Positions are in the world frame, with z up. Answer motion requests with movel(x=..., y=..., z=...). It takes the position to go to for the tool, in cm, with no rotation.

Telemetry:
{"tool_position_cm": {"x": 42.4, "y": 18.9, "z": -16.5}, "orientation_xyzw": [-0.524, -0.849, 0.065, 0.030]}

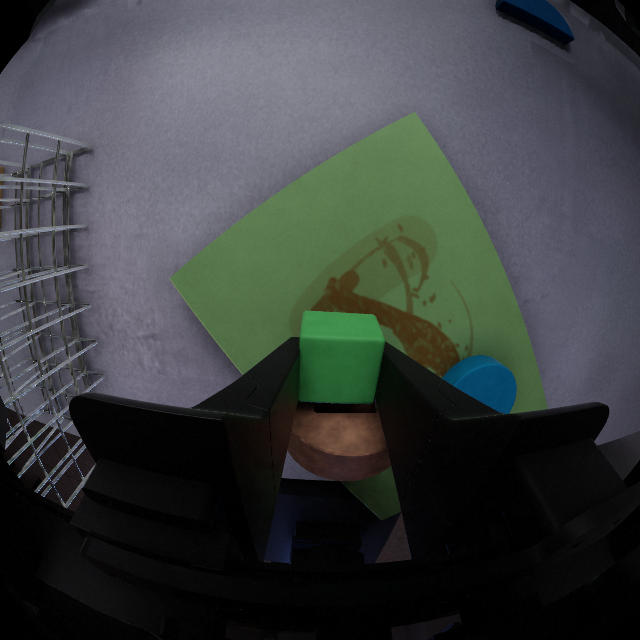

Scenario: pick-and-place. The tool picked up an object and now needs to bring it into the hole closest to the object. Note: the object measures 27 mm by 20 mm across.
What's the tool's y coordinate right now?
18.9
